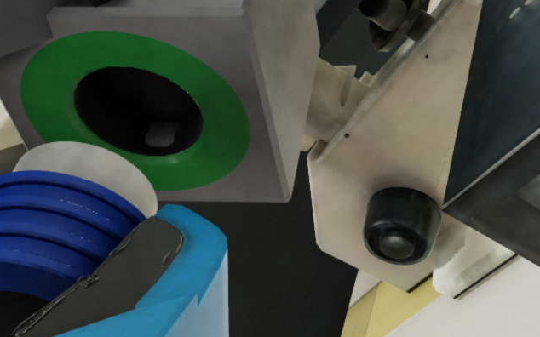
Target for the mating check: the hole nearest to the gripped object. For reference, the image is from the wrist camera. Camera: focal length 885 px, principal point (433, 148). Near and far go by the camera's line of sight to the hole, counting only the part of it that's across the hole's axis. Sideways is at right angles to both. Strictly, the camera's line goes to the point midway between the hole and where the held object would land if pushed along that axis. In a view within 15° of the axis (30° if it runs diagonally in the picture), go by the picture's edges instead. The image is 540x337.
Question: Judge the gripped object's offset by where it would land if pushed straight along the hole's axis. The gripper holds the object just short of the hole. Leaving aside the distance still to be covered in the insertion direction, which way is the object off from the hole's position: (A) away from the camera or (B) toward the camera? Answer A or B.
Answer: B

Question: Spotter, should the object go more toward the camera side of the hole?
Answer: No

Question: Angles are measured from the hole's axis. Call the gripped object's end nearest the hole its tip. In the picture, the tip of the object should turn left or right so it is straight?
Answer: left

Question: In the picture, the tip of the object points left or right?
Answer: right

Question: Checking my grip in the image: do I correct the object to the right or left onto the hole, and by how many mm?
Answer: Right, 4.7 mm

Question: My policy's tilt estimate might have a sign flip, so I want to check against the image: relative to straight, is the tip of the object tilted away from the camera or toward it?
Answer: The tip is tilted away from the camera.

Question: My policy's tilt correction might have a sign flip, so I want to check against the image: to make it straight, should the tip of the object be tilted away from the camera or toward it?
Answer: The tip should be tilted toward the camera.

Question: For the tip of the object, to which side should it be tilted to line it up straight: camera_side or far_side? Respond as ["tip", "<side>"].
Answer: ["tip", "camera_side"]
